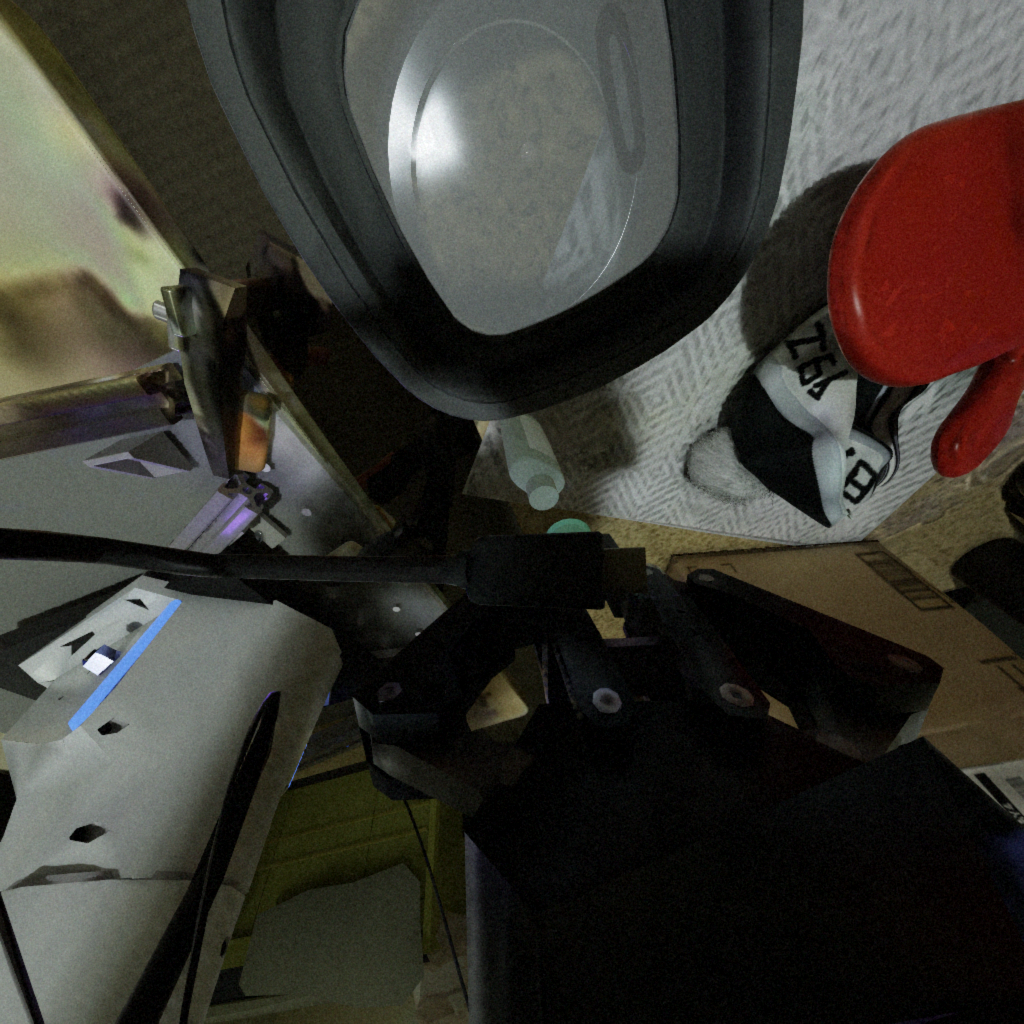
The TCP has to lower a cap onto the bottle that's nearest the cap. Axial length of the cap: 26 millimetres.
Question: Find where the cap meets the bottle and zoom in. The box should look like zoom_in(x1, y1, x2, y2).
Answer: zoom_in(490, 430, 620, 560)
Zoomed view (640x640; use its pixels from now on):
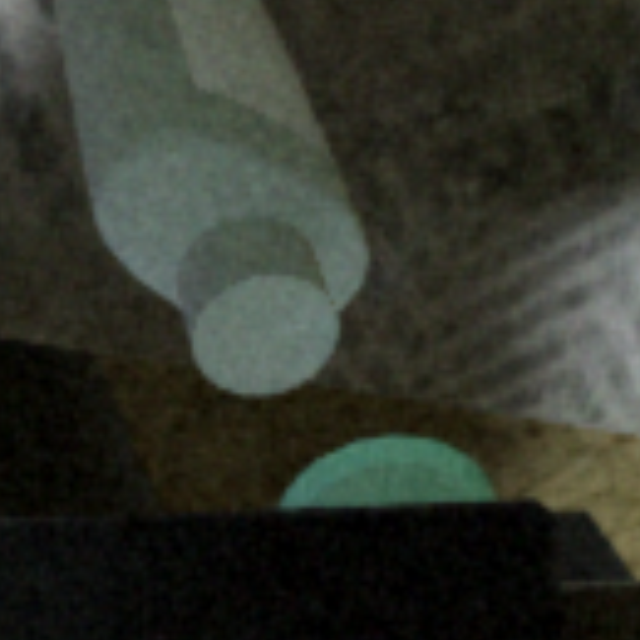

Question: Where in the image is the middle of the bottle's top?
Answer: x=265, y=337

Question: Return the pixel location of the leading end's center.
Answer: x=383, y=520

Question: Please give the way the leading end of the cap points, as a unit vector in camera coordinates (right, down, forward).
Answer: [-0.05, -0.62, 0.79]

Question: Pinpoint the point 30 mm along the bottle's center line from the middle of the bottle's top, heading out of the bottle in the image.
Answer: x=316, y=502

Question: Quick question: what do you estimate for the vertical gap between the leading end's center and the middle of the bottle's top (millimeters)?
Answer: 37.5

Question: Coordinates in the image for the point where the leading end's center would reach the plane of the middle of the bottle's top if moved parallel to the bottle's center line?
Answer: x=309, y=309

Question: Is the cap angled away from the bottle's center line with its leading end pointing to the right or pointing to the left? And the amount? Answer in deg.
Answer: 3 degrees right
